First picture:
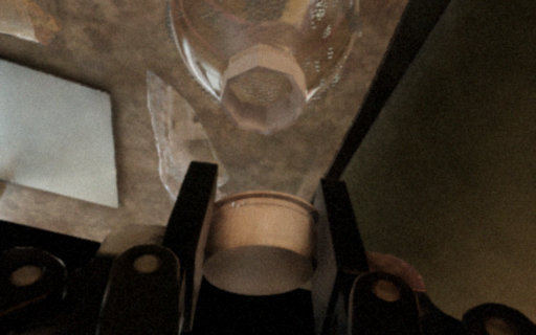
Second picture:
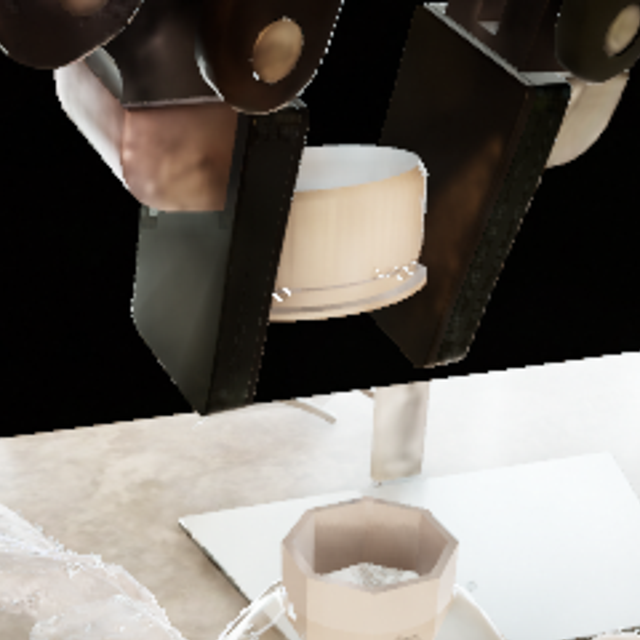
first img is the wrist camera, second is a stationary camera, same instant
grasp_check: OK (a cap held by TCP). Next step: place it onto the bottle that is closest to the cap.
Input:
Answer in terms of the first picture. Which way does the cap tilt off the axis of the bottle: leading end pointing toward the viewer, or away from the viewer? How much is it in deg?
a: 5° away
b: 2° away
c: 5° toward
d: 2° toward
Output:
c
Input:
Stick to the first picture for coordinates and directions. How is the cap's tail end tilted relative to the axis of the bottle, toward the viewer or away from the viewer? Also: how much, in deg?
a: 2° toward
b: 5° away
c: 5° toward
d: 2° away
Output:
b
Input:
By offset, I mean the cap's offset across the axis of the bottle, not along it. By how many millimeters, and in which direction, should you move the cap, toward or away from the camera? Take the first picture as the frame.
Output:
13.7 mm toward the camera
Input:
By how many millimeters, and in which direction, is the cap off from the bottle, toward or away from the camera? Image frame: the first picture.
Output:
13.7 mm away from the camera
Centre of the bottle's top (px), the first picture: [262, 102]
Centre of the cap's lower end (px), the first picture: [261, 223]
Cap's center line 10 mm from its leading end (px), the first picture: [261, 258]
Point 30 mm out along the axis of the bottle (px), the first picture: [261, 180]
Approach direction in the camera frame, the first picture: [0.00, -0.72, 0.69]
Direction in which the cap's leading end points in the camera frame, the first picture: [0.00, -0.78, 0.63]
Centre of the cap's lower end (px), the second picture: [308, 285]
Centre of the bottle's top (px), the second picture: [370, 541]
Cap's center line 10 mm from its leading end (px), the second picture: [304, 202]
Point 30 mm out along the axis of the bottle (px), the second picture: [380, 335]
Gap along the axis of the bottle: 32.5 mm
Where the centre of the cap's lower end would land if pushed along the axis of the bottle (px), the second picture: [307, 502]
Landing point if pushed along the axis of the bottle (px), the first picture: [262, 137]
